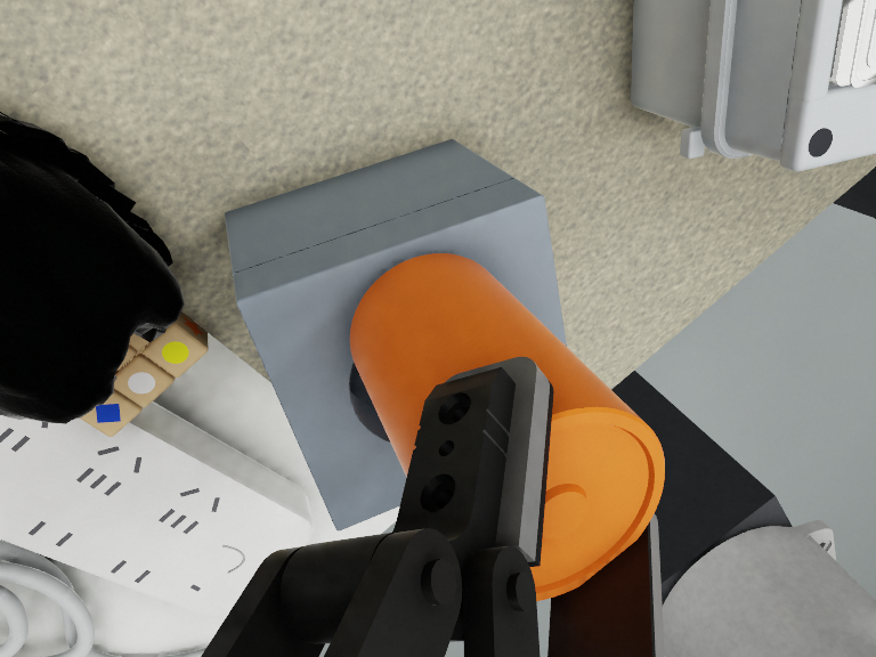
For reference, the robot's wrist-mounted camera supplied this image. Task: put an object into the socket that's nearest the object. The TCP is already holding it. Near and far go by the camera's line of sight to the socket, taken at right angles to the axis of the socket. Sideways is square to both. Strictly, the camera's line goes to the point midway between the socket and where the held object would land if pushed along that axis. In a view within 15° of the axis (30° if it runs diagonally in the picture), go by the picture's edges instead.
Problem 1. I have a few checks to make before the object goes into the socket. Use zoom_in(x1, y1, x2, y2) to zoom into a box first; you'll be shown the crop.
zoom_in(250, 130, 720, 600)
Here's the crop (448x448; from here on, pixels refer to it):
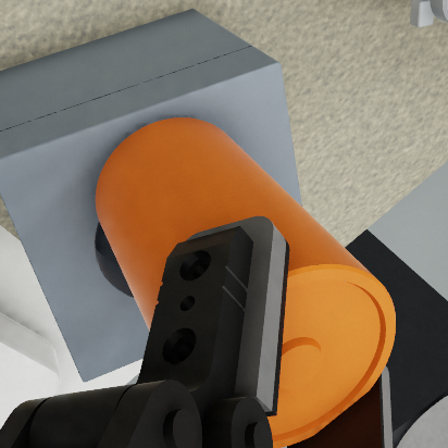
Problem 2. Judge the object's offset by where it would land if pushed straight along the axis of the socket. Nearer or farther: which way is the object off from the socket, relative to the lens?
Nearer
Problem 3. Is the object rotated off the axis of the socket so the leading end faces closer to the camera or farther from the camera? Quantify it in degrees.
Closer, 1 deg
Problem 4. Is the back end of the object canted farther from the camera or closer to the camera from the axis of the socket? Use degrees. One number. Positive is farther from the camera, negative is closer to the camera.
1
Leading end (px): (171, 190)
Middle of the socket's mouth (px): (174, 235)
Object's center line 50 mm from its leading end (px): (236, 281)
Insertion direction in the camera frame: [-0.31, -0.44, 0.84]
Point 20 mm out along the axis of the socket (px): (194, 268)
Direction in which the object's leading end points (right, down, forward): [-0.33, -0.45, 0.83]
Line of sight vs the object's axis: 33 deg
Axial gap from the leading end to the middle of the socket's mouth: 2.5 mm
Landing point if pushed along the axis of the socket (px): (169, 186)
